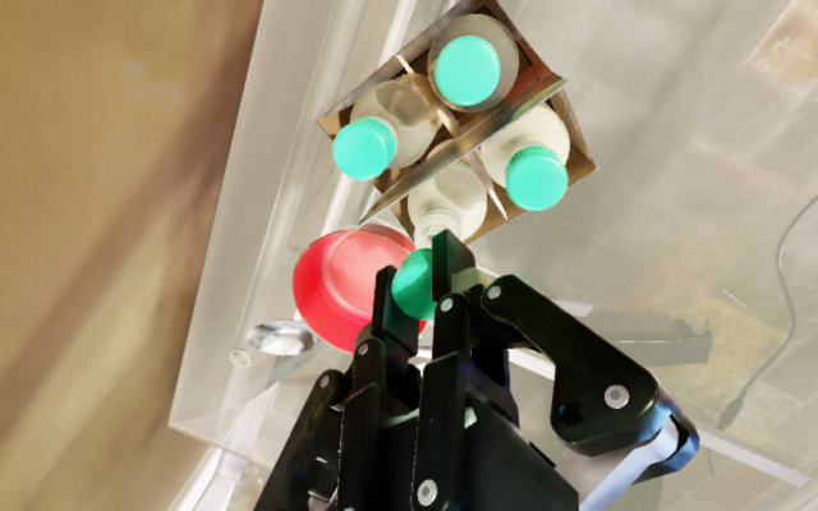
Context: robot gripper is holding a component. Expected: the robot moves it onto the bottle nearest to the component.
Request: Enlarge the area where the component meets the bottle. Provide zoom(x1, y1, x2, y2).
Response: zoom(350, 200, 480, 330)
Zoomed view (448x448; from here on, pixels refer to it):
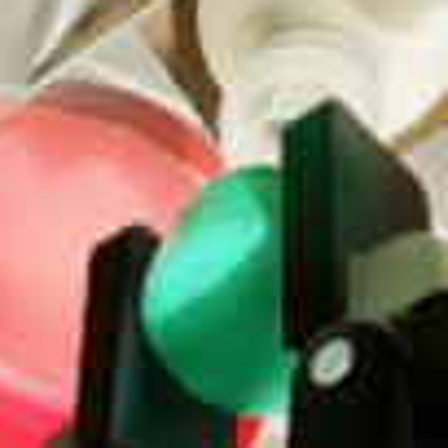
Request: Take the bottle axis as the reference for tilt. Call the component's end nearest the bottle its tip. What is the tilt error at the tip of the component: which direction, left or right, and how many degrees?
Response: Right, 4°
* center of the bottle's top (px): (291, 175)
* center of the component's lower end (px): (273, 256)
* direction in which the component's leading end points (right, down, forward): [0.23, -0.42, 0.88]
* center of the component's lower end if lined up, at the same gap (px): (270, 257)
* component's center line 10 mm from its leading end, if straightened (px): (263, 295)
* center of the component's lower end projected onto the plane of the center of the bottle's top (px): (294, 174)
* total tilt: 4 deg
